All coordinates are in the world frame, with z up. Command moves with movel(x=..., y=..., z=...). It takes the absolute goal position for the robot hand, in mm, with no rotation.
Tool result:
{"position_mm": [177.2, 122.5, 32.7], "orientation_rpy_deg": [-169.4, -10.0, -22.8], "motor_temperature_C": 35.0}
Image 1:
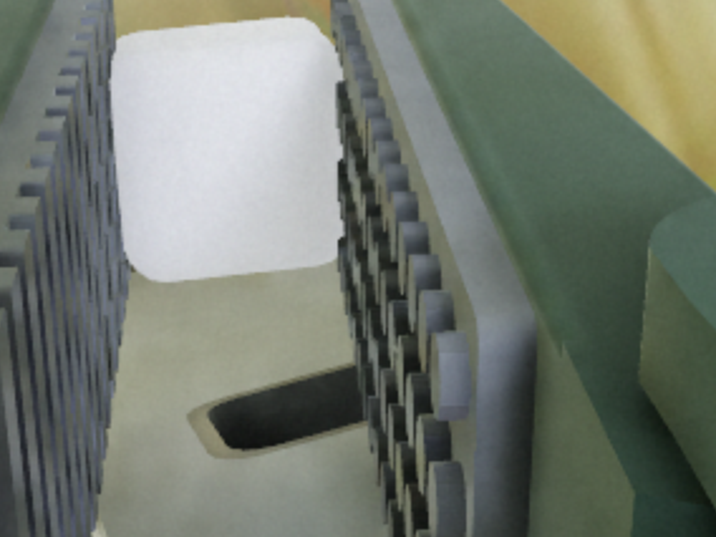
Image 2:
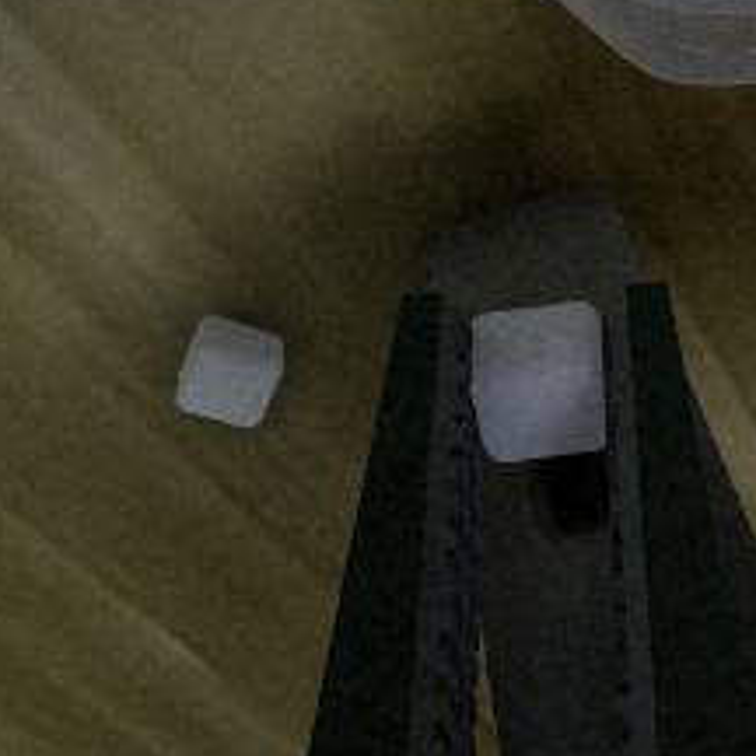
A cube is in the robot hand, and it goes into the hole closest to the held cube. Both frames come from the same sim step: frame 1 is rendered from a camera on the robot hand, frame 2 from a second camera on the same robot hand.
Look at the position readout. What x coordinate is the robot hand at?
177.2
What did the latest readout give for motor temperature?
35.0 C
